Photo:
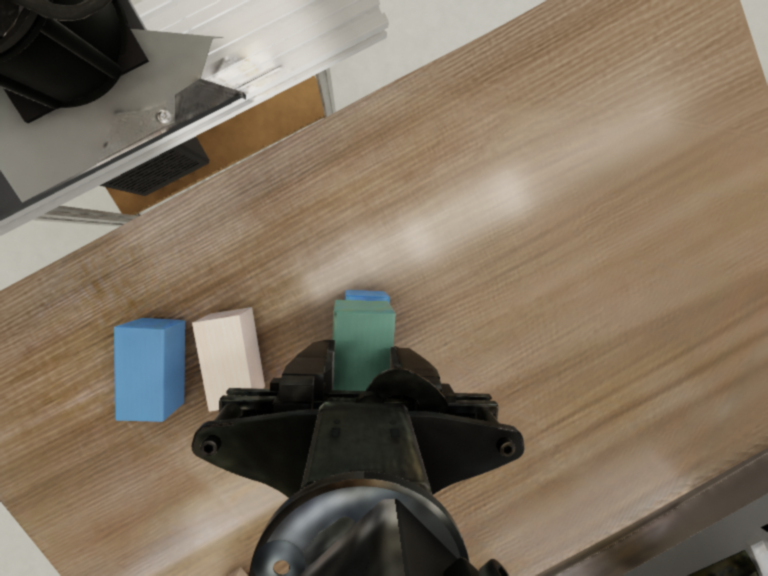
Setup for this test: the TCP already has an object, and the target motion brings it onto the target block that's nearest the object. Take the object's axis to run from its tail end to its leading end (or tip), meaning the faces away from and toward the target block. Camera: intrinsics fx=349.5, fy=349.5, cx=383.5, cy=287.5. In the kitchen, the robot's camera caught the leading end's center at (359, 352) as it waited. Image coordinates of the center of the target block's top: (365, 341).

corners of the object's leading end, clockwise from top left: (335, 298), (388, 301), (382, 403), (331, 402)
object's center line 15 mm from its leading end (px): (359, 362)
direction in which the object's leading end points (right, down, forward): [-0.09, -0.16, 0.98]
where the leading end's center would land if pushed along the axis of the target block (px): (358, 339)
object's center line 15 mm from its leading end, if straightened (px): (359, 361)
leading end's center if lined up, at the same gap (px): (366, 354)
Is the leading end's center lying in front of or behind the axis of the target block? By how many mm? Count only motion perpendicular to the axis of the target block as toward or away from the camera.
in front, 2 mm
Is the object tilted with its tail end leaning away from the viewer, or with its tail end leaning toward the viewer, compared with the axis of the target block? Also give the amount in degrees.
away, 2°
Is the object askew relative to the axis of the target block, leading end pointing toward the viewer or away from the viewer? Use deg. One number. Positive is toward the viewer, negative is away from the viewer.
2
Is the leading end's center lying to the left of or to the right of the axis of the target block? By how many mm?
left, 4 mm
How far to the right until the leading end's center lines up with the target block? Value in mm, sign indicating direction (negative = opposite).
4
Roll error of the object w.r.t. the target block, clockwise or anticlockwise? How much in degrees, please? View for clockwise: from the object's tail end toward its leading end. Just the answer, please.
0°
